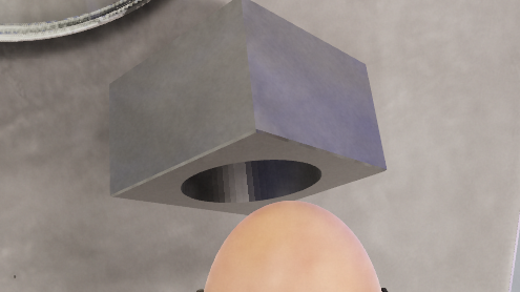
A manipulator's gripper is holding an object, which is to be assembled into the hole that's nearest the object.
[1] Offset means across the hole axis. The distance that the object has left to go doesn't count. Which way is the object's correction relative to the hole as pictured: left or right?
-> Left

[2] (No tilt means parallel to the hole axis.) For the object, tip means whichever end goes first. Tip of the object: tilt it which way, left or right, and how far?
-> 7° to the left

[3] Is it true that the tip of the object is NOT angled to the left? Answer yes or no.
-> yes

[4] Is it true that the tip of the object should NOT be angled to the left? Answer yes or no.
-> no

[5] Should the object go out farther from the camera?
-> Yes

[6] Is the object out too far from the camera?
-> No
